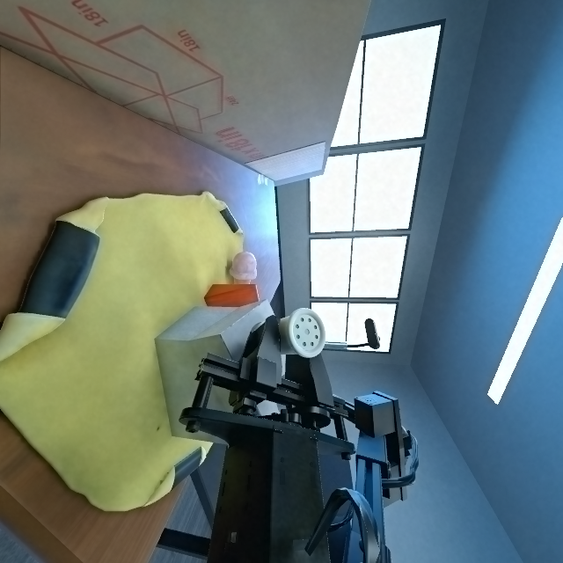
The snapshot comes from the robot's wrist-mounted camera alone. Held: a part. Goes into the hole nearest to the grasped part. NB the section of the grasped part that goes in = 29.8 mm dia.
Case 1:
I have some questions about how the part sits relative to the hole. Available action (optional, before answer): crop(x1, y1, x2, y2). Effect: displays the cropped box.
crop(230, 280, 360, 410)
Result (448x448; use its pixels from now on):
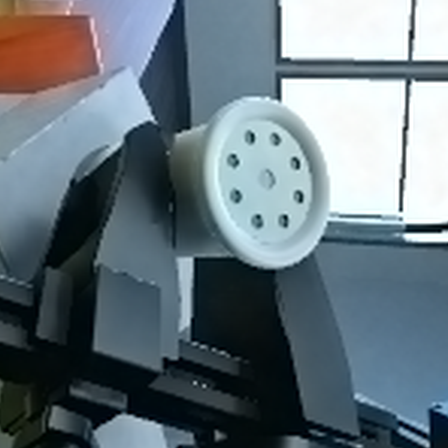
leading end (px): (136, 204)
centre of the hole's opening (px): (116, 215)
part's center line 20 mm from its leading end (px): (182, 195)
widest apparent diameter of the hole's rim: 145 px
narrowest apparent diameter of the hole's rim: 95 px
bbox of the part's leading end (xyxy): [78, 140, 188, 272]
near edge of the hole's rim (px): (65, 223)
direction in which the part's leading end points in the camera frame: [-0.54, 0.32, 0.78]
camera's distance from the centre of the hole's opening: 17.4 cm
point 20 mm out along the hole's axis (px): (181, 206)
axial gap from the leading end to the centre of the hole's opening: 7.3 mm
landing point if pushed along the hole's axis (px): (113, 207)

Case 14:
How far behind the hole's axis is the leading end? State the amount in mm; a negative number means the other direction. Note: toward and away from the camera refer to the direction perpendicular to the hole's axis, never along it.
-0.5

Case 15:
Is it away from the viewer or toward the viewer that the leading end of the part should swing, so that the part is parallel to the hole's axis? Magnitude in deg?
19 deg toward
